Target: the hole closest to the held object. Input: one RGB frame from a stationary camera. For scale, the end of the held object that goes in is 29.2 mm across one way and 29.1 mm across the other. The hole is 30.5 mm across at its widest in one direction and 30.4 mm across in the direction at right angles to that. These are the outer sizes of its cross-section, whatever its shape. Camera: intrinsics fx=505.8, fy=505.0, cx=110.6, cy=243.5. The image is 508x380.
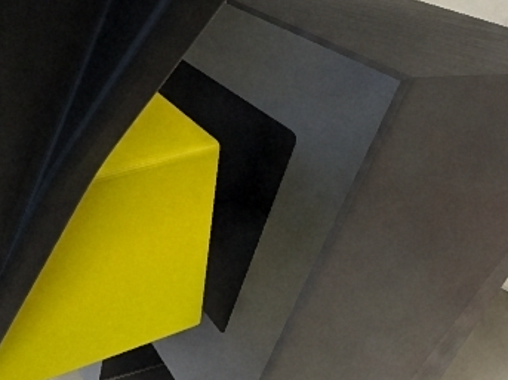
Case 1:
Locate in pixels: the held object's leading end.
[156, 187]

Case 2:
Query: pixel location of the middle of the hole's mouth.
[190, 186]

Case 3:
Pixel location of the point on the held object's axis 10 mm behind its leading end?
[91, 206]

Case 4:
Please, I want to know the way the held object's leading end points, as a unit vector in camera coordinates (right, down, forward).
[0.92, -0.28, 0.27]

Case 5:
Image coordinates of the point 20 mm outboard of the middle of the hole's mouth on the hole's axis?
[57, 203]

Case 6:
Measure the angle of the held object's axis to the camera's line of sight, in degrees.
67.3°

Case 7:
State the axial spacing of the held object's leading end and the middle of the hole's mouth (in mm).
4.6 mm

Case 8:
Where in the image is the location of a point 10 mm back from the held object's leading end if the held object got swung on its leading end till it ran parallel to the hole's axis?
[92, 195]

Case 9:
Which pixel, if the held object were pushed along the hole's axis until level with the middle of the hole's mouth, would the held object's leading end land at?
[184, 183]

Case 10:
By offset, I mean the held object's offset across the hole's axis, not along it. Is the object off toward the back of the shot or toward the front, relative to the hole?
Toward the back

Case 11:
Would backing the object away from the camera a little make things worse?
Yes

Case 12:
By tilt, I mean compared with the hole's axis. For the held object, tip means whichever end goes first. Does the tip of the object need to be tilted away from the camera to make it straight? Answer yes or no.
yes

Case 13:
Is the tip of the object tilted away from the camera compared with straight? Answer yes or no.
no

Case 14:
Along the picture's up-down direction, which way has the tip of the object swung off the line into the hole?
Upward

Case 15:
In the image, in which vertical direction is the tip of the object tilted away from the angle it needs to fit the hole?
Up
